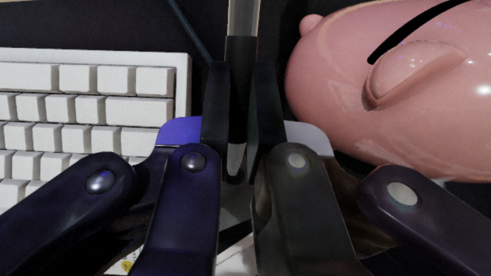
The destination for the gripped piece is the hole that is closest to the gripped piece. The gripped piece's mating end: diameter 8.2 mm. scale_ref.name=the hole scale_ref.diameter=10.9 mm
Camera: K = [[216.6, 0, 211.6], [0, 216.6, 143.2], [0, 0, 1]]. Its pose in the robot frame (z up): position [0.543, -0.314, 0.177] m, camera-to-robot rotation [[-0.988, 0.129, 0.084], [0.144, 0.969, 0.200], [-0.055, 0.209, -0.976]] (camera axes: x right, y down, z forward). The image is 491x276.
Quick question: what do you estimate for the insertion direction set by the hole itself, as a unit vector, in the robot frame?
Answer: [0.16, 0.83, -0.53]
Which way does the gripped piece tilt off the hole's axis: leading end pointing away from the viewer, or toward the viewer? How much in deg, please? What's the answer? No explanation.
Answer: 18 degrees toward
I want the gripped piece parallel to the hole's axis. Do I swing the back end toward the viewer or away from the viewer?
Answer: Toward
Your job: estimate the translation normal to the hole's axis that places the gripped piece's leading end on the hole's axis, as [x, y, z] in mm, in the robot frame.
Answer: [-1.3, -1.6, -2.9]
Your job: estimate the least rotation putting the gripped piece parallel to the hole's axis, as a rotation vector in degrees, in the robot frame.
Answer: [-18, 3, -1]
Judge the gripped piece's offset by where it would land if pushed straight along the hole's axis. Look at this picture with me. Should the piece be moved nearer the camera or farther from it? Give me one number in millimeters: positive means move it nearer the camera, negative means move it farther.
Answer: -3.5 mm
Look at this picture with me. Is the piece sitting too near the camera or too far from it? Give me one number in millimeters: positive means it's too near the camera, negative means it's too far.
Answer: +3.5 mm
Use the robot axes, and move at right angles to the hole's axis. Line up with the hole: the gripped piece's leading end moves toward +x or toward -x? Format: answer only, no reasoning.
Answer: -x
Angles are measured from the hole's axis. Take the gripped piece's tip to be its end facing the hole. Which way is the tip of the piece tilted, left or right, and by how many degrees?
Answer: Right, 3 degrees
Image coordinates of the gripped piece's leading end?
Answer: [232, 173]
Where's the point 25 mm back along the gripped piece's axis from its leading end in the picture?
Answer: [236, 120]
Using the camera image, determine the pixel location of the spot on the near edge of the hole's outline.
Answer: [232, 184]
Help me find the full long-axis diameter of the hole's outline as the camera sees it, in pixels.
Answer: 23
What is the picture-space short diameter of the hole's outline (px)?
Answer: 18
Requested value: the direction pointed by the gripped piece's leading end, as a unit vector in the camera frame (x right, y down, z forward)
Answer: [-0.02, 0.90, 0.44]
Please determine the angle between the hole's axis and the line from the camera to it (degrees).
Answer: 38
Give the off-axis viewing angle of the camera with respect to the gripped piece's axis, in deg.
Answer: 56
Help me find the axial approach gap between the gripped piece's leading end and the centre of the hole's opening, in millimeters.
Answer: 5.5
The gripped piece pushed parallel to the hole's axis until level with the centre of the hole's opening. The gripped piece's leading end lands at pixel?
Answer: [231, 181]
